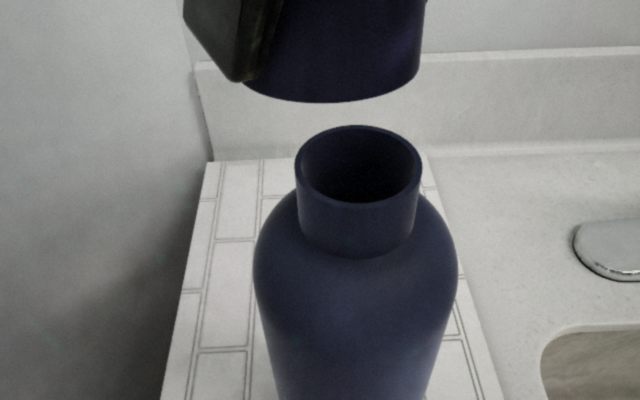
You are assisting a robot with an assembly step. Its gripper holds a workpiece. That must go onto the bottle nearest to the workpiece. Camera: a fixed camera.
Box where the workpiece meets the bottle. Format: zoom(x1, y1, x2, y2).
zoom(150, 0, 460, 310)
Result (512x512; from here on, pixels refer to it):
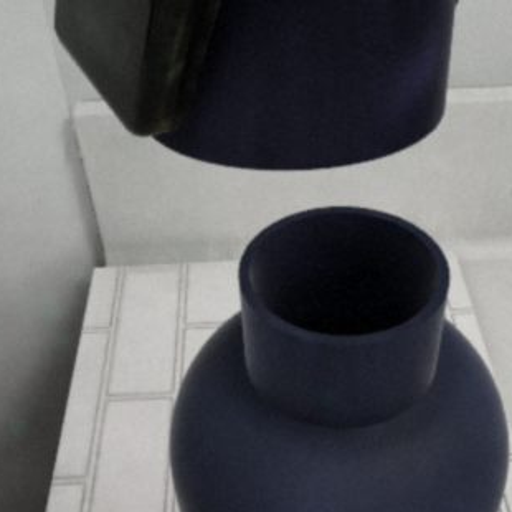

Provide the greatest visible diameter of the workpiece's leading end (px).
303 px

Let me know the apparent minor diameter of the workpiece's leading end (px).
110 px

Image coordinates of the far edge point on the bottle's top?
(341, 205)

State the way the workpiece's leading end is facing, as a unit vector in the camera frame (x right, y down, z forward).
[0.03, 0.81, 0.59]

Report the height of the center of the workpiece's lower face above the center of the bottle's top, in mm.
32 mm

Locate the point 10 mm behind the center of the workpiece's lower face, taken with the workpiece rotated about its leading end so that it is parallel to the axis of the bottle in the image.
(290, 42)

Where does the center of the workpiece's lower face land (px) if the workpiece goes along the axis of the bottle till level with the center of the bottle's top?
(295, 280)

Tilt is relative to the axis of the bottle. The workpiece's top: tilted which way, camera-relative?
Away from the camera.

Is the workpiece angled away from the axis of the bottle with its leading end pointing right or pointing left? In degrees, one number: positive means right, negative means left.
0

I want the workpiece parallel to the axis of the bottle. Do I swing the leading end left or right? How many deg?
0°

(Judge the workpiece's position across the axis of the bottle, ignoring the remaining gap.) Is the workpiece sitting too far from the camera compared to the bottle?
No

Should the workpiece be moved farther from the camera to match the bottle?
Yes

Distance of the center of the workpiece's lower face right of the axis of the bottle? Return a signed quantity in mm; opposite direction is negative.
-8

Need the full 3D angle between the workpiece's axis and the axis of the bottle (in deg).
9°
